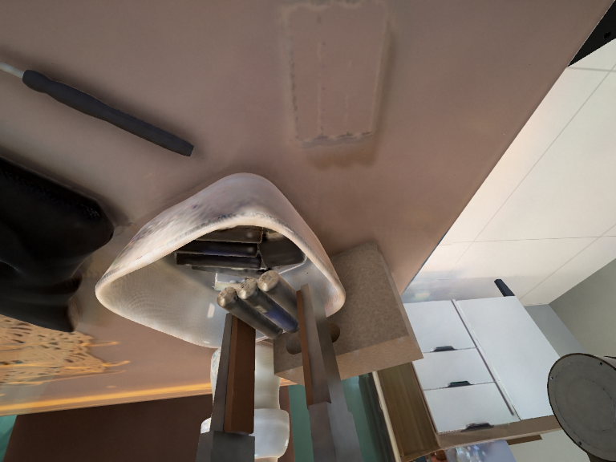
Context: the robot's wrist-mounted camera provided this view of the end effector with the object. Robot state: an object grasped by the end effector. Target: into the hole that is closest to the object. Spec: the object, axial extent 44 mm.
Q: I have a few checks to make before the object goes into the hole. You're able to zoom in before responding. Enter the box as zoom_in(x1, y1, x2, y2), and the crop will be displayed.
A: zoom_in(230, 230, 380, 380)
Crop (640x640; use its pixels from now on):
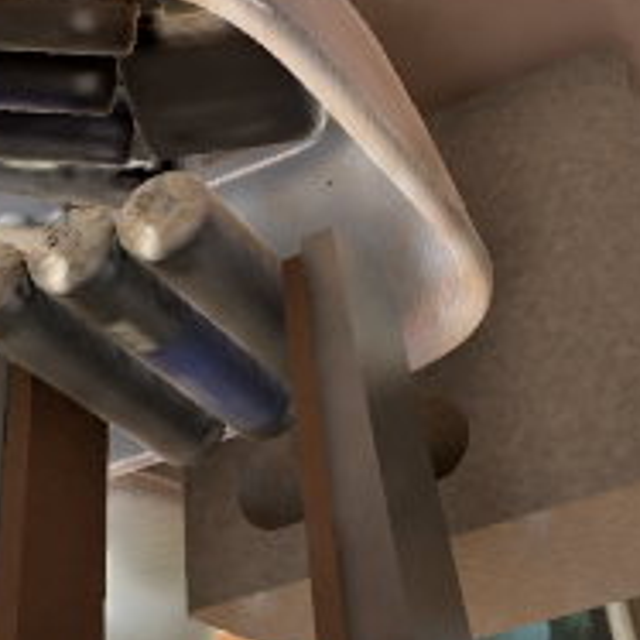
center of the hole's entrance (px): (349, 462)
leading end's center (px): (270, 406)
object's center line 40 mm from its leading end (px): (85, 260)
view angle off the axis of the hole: 31°
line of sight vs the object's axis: 36°
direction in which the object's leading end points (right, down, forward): [0.43, 0.60, 0.68]
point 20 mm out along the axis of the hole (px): (274, 412)
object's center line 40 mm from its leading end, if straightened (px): (76, 275)
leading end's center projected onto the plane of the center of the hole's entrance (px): (317, 438)
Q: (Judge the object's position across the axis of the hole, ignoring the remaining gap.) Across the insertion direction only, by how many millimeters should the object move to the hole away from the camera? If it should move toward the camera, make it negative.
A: -6.0 mm
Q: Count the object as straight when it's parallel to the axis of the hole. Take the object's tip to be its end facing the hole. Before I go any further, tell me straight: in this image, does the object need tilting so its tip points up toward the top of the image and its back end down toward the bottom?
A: Yes
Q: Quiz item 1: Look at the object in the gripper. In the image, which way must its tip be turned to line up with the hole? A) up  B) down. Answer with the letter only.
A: A
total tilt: 2°
